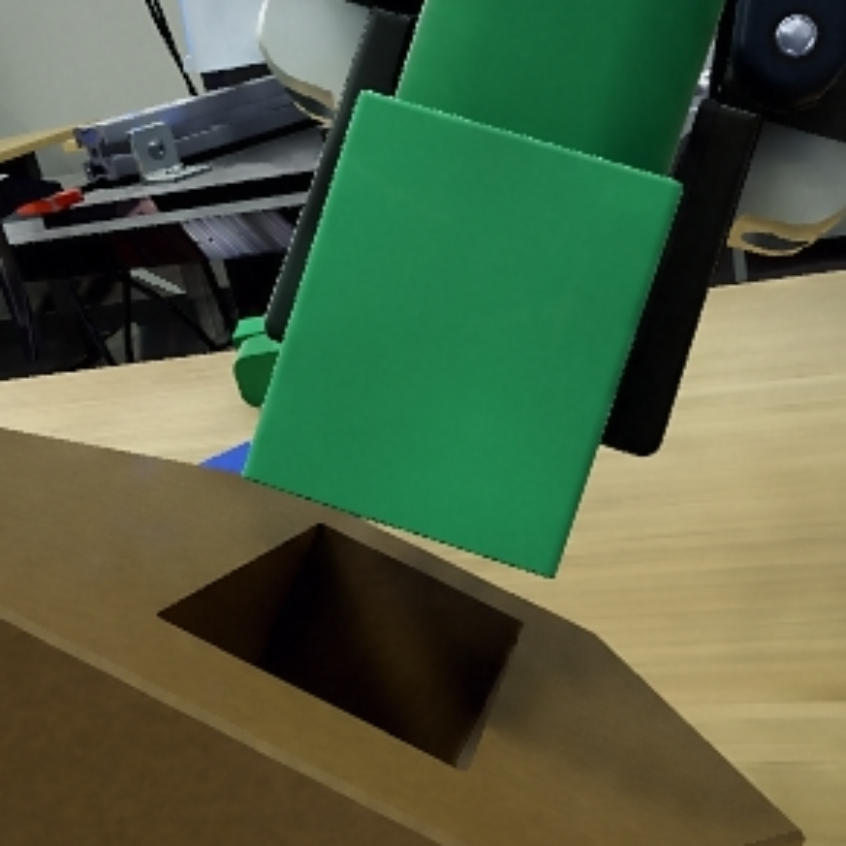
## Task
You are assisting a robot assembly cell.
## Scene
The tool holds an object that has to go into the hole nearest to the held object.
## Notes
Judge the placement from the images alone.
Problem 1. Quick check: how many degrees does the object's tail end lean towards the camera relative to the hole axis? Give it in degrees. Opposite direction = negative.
-7
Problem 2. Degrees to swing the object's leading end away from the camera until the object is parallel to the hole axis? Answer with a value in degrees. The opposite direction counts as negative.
7
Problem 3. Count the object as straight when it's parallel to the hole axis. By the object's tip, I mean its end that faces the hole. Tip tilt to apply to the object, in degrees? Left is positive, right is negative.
+7°
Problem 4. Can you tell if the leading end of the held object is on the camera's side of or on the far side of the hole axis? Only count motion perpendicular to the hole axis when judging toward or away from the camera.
Far side
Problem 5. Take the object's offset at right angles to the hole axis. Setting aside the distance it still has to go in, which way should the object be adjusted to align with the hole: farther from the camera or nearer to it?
Nearer
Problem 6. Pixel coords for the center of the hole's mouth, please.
[377, 619]
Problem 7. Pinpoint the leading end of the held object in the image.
[428, 517]
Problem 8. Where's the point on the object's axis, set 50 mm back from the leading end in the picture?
[559, 105]
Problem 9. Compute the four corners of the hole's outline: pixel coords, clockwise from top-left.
[153, 614], [320, 522], [524, 622], [467, 773]
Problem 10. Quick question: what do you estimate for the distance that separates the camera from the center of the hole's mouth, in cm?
14.5 cm
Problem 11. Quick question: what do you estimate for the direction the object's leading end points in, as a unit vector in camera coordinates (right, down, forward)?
[-0.30, 0.95, 0.07]
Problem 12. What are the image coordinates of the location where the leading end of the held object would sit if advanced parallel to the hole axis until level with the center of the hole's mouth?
[384, 611]
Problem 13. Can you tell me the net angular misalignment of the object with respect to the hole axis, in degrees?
10°
